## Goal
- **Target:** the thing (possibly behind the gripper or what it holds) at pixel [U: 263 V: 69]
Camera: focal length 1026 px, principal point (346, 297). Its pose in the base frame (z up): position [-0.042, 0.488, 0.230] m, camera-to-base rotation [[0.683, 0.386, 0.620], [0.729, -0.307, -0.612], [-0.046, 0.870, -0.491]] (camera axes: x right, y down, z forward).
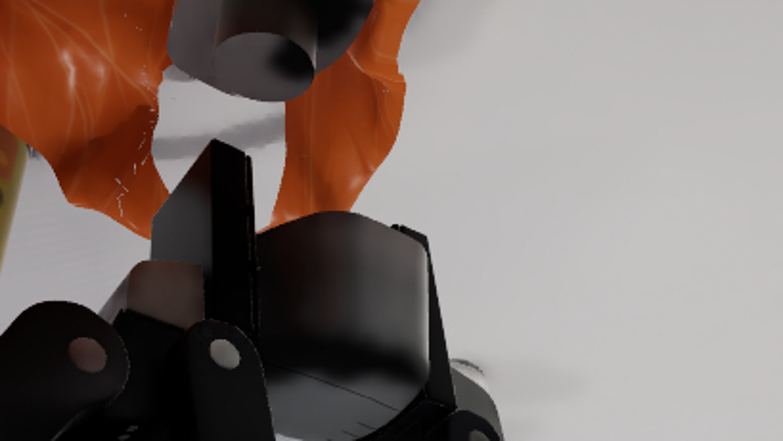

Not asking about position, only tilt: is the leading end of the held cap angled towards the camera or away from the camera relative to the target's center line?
away
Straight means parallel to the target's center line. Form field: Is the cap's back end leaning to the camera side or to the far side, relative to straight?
The back end leans 2° to the camera side.
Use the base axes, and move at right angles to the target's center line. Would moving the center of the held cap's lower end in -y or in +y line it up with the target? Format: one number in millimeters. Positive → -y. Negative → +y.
1.8
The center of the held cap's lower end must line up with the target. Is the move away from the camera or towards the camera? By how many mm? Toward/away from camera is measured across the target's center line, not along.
6.1 mm towards
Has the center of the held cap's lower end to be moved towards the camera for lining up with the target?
yes
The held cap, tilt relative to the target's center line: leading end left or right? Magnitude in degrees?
1 deg left
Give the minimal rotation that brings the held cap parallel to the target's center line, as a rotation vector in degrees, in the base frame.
[2, 0, 0]
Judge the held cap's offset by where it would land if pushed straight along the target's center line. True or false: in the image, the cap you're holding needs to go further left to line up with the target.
True
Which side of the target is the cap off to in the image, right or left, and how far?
Right, 9.9 mm
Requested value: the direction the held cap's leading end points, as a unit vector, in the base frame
[0.01, -0.03, -1.00]
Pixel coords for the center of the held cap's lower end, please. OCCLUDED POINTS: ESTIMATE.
(301, 288)
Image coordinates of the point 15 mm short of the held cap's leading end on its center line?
(297, 371)
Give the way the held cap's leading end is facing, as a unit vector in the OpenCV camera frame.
[0.03, -0.86, 0.52]
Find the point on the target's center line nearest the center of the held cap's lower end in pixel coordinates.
(241, 262)
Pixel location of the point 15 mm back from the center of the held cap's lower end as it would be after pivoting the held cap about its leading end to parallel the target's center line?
(295, 372)
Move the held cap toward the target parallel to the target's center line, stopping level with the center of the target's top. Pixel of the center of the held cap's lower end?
(316, 98)
